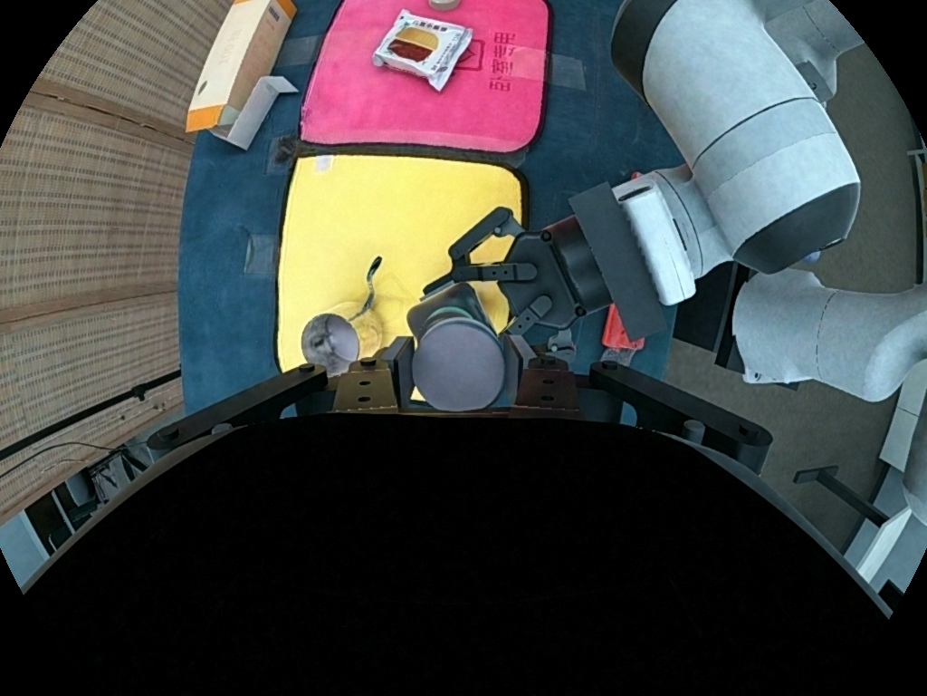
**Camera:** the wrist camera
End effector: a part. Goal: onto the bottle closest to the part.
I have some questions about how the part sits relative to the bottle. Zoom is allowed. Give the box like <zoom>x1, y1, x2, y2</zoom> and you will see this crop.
<zoom>380, 290, 520, 430</zoom>
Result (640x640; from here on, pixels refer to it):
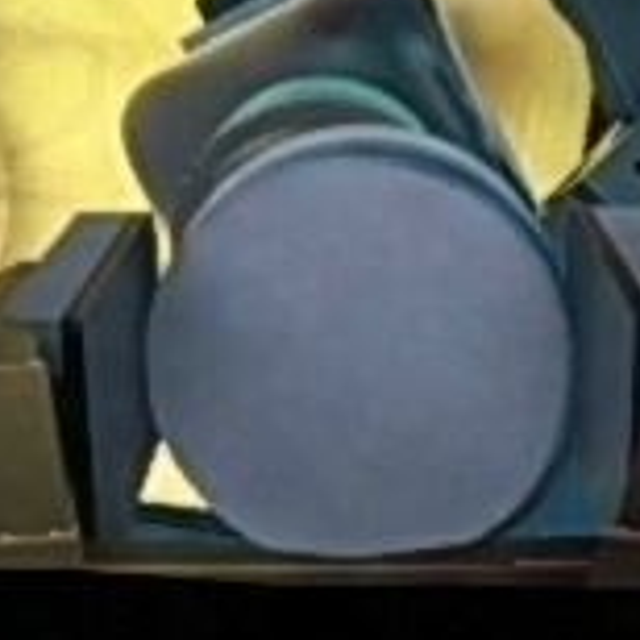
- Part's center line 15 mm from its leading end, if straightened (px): (360, 359)
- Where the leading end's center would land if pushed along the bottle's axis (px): (369, 263)
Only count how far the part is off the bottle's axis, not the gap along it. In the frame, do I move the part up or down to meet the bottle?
down
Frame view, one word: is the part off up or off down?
up
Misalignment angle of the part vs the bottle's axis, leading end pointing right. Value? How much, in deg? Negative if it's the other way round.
-1
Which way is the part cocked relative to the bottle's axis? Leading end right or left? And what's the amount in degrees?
1° left
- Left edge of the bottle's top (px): (171, 278)
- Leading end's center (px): (364, 320)
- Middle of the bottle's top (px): (306, 278)
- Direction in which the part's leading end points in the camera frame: [0.00, -0.18, 0.98]
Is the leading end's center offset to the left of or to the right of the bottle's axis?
Right
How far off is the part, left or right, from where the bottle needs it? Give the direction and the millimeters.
7.4 mm right
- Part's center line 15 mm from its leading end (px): (362, 355)
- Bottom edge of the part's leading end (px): (364, 507)
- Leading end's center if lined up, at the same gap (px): (290, 337)
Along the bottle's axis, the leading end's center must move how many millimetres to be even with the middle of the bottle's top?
Hard to tell when looking along the axis: probably 15 to 35 mm. A look from the side would settle it.
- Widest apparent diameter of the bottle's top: 269 px
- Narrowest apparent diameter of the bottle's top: 261 px
